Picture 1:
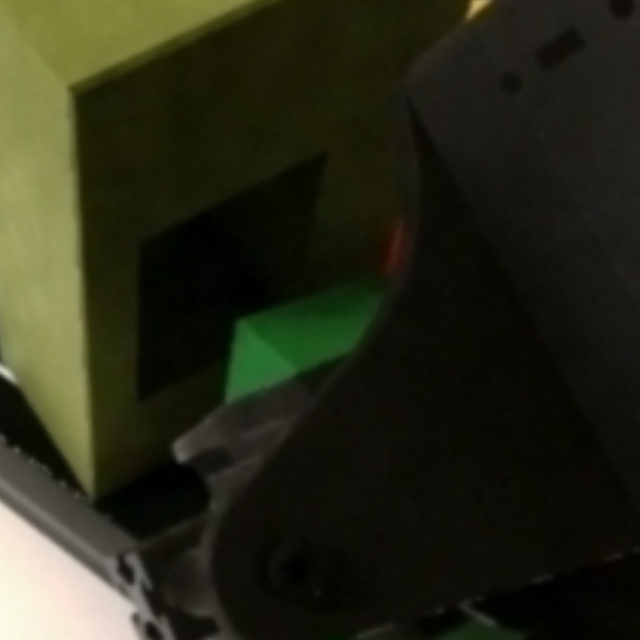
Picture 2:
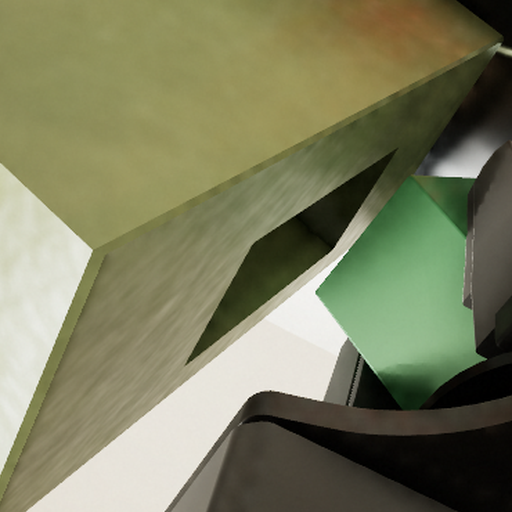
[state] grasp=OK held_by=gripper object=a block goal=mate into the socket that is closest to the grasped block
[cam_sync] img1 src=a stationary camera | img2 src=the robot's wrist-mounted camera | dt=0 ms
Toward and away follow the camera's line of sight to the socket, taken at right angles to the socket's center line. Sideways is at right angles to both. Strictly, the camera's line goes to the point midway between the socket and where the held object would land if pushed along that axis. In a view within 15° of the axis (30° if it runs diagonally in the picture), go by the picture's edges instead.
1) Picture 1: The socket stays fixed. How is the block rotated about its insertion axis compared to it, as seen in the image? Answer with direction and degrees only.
clockwise 14 degrees

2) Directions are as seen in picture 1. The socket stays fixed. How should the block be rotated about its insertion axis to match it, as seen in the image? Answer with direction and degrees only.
counterclockwise 14 degrees

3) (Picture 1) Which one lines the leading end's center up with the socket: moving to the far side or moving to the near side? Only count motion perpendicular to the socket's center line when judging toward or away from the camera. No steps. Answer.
near side

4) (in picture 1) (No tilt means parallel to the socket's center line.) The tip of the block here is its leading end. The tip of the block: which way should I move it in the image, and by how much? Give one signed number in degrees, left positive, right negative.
-7°

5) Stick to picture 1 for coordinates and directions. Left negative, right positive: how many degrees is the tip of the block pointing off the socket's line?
-7°

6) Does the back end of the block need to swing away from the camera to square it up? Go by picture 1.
Yes

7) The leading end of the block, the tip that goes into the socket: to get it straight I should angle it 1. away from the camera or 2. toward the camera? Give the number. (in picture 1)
2

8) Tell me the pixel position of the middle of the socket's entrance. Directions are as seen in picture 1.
[224, 288]

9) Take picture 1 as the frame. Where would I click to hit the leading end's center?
[292, 402]

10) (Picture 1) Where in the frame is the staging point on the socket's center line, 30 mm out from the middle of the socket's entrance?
[366, 458]

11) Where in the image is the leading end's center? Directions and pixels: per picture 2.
[422, 229]

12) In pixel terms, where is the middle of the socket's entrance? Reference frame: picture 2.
[300, 247]

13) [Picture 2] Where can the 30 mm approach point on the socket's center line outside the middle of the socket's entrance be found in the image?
[443, 373]

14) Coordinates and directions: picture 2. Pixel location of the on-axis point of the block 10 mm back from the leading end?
[458, 271]

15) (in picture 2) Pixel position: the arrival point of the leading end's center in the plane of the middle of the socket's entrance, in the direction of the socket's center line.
[370, 186]

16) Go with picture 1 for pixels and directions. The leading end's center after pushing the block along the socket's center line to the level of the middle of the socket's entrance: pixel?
[243, 341]

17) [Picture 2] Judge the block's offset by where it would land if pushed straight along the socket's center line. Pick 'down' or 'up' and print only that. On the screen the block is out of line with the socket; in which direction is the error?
up
